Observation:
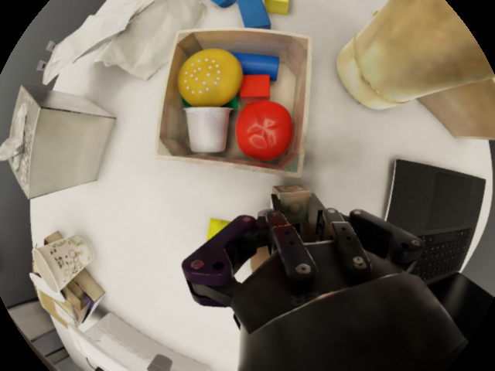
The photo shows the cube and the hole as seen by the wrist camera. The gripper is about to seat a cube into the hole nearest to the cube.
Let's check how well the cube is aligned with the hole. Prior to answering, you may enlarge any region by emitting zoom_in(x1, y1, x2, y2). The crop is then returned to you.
zoom_in(230, 170, 330, 270)
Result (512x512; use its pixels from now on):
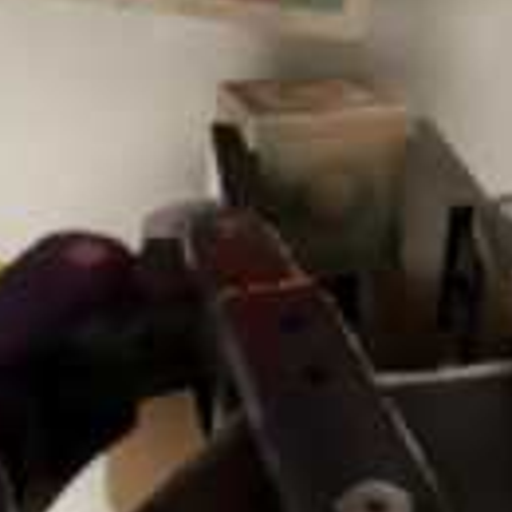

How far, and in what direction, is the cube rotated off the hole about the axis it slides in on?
9 degrees counterclockwise

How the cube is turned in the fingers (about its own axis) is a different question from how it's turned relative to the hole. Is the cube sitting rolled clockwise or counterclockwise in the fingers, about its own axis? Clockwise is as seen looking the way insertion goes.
counterclockwise

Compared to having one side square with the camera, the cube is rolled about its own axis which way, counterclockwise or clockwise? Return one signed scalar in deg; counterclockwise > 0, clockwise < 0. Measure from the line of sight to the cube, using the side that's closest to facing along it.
17

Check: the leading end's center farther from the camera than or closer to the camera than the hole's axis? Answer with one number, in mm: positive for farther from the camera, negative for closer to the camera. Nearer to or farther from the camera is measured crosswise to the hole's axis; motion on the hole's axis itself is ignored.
8.0

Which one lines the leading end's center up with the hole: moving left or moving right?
left

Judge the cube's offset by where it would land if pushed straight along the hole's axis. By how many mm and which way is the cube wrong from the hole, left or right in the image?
2.7 mm right

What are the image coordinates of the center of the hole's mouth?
(292, 296)

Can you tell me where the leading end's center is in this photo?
(307, 247)

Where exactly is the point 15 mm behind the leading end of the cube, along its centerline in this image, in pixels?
(309, 169)

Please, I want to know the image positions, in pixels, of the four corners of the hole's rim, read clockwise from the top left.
(207, 267), (360, 262), (390, 328), (210, 335)

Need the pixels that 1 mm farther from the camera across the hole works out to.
2.2

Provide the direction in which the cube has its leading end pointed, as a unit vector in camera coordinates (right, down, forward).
[0.04, 0.98, 0.19]

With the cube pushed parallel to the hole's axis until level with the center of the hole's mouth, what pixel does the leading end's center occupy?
(307, 279)
